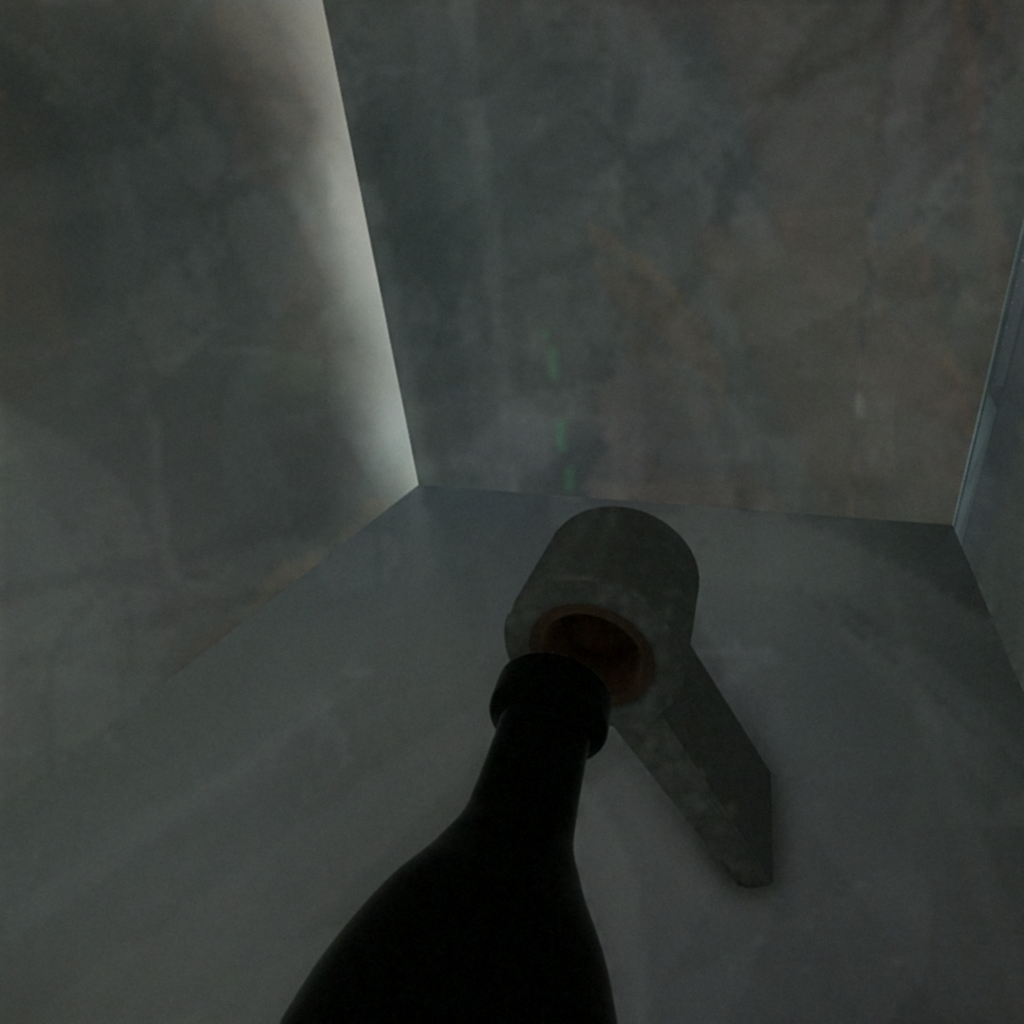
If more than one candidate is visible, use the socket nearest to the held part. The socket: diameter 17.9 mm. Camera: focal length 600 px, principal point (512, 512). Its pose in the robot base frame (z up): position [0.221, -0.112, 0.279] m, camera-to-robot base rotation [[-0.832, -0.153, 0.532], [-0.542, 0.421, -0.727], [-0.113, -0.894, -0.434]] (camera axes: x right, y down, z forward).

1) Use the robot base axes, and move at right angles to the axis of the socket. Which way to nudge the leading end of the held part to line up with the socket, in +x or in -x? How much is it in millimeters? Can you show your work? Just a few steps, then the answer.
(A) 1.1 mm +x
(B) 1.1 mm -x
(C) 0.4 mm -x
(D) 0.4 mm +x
Move right ≈ 3.2 mm, along [-0.92, -0.21, -0.34]
Move away from the camera ≈ 5.7 mm, along [0.33, 0.08, -0.94]
x: 3.2 × -0.92 + 5.7 × 0.33 = -1.1 mm
Final answer: B

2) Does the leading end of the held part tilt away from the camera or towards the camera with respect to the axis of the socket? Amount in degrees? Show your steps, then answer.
If it were straight, the held part would be seen about 46° from end-on
It's seen about 51° from end-on
Its back end leans 51 - 46 = 5° away from the camera, so its leading end points towards the camera
Final answer: 5° towards

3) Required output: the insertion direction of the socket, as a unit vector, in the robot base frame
[0.23, -0.97, 0.00]

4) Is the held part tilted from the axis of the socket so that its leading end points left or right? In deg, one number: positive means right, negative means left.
-5

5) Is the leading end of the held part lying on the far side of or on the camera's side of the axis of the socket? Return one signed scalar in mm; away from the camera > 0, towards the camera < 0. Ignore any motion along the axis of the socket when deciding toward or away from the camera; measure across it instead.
-5.7

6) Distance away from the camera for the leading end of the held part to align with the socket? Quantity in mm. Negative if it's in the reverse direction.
5.7

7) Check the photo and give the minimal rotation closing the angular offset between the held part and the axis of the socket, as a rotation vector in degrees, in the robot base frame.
[6, 1, -4]

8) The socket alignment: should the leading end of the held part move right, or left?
Right

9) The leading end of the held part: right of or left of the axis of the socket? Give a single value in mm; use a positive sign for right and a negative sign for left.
-3.2

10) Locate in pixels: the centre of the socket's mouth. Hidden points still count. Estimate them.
(589, 656)

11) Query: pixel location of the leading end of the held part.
(555, 689)

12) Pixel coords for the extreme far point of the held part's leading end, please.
(543, 723)

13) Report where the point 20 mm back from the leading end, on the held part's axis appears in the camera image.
(520, 817)

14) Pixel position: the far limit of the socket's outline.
(576, 691)

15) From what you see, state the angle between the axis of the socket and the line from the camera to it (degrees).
42

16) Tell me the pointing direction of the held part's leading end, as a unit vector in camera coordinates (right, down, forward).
[0.27, -0.54, 0.80]

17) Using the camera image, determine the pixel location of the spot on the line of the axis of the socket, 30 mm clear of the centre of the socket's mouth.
(536, 804)

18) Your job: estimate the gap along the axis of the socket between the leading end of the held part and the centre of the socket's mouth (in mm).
15.5

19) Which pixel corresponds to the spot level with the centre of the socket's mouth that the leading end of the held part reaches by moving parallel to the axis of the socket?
(581, 626)
